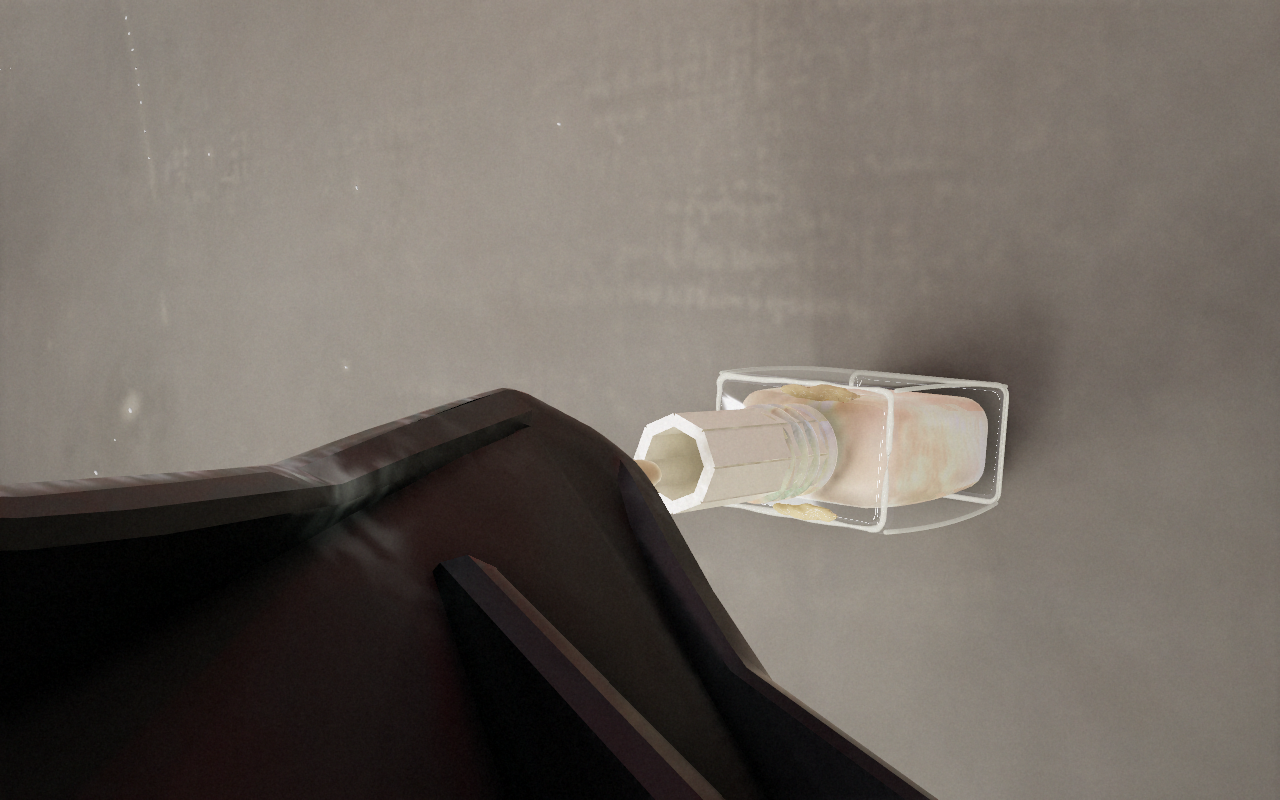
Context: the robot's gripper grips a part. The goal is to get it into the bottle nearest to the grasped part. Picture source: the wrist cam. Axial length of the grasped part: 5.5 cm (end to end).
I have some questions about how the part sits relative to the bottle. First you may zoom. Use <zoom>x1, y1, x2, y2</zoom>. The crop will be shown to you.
<zoom>610, 390, 780, 560</zoom>
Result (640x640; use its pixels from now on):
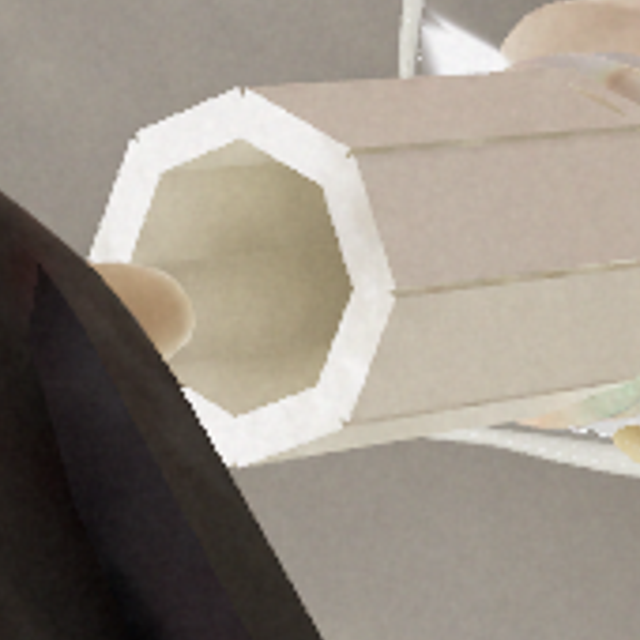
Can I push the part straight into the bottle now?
No. Swing the part's rear end 8.1° toward the top of the picture and 19.0° further from the camera, pivoting on its leading end. Then push it straight in.
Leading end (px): [144, 297]
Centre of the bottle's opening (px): [239, 277]
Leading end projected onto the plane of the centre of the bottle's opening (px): [253, 284]
